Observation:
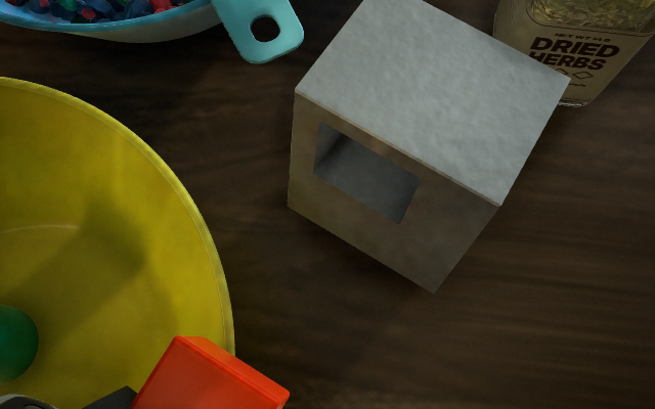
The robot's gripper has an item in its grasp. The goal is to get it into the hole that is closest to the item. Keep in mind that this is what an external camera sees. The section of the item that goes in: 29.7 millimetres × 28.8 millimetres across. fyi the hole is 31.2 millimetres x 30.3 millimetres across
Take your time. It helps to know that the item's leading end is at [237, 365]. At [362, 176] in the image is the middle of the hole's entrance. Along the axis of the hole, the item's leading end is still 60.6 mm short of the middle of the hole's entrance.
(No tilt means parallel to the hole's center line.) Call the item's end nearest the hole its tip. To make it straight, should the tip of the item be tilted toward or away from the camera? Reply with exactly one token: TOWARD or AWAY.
AWAY
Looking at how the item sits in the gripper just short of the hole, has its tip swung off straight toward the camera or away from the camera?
Its tip has swung 14° toward the camera.
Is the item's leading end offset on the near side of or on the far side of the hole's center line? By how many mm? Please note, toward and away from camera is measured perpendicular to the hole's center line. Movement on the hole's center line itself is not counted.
far side, 4.1 mm
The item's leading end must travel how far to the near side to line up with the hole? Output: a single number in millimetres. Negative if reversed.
4.1
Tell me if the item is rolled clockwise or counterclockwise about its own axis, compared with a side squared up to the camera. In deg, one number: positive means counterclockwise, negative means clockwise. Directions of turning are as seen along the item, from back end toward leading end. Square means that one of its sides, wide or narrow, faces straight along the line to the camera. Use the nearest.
7
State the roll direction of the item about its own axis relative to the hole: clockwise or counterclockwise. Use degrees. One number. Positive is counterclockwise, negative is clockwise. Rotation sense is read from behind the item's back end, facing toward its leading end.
-1
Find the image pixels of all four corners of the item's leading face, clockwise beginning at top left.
[175, 333], [202, 334], [292, 392], [280, 401]
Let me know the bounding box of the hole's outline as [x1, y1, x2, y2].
[312, 120, 421, 225]
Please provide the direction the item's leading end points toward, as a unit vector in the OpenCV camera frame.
[0.52, -0.84, 0.15]
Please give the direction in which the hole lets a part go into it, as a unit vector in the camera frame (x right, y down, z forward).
[0.52, -0.76, 0.39]
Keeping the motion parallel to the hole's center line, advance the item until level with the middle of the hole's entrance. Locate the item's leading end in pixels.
[360, 182]
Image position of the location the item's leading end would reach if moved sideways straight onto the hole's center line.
[237, 361]
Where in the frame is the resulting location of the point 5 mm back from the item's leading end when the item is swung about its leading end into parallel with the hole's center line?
[226, 382]
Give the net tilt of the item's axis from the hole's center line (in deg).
14°
